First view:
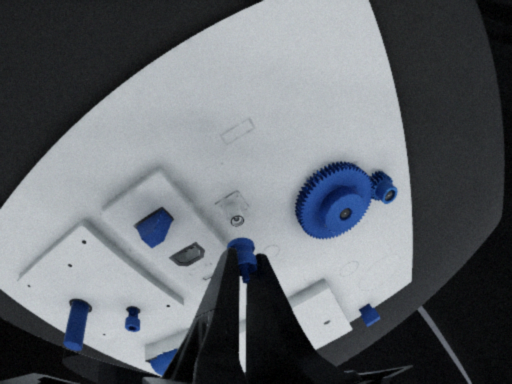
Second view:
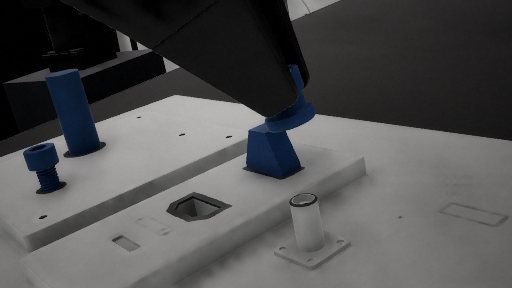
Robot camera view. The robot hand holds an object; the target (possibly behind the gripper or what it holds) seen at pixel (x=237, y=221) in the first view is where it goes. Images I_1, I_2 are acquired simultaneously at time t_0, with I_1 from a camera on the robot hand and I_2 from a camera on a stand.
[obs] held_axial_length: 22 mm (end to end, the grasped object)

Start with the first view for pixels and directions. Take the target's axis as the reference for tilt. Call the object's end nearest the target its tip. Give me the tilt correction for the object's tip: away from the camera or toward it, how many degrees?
Away from the camera, 8°
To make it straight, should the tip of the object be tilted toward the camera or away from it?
The tip should be tilted 8° away from the camera.
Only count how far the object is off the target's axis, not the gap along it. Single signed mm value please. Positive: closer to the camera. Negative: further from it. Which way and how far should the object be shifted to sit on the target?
-2.0
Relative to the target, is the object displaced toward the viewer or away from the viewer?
Toward the viewer
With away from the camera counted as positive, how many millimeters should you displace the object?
2.0 mm
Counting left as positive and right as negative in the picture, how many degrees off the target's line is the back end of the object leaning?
6°
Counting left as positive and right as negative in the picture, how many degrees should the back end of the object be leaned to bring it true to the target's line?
-6°
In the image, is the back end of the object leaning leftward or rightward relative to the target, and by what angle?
Leftward, 6°
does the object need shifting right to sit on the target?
yes
